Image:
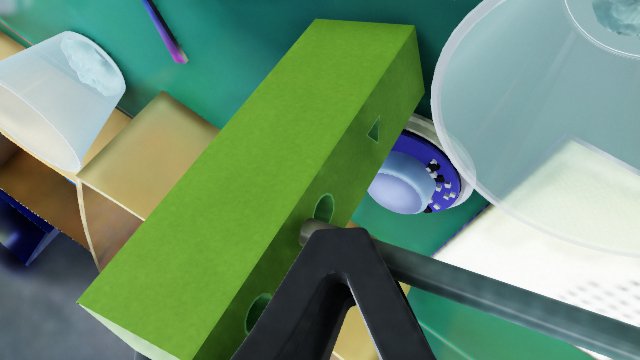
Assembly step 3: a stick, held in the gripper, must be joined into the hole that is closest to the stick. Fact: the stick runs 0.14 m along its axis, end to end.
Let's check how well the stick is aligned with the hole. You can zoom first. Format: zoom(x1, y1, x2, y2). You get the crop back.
zoom(230, 160, 370, 300)
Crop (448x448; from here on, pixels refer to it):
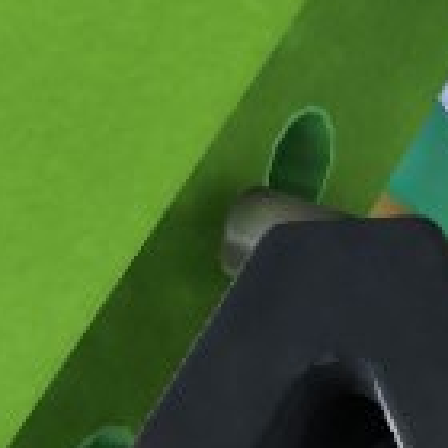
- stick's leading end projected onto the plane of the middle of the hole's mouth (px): [228, 223]
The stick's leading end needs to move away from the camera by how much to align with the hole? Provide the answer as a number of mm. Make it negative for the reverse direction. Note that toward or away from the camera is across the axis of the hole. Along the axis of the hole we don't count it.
10
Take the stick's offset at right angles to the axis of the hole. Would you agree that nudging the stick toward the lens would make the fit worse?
Yes
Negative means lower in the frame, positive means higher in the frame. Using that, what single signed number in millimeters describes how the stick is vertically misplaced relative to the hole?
-7 mm
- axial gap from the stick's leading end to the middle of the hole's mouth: 1 mm
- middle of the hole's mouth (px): [300, 168]
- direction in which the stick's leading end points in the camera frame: [-0.87, -0.26, 0.42]
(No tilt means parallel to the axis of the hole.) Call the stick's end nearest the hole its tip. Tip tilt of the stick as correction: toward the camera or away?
As correction, the tip should be tilted 6° away from the camera.
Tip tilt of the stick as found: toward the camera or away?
As found, the tip is tilted 6° toward the camera.
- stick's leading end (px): [238, 227]
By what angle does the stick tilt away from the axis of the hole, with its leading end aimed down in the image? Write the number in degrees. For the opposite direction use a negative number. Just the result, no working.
-2
